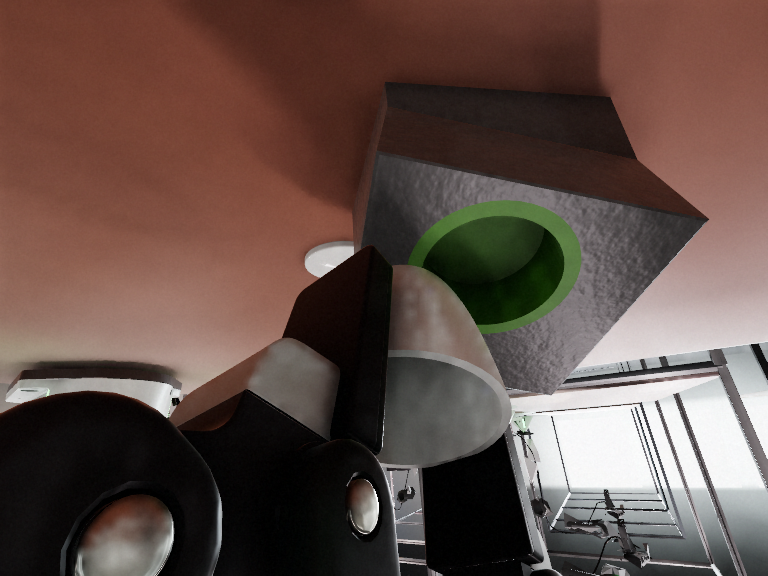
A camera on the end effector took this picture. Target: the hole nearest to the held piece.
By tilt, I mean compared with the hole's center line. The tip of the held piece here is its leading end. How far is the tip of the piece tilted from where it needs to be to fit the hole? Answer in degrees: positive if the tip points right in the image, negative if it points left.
-2°
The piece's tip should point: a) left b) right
b
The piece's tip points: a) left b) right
a
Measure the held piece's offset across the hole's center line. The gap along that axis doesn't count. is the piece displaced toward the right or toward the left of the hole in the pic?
toward the left
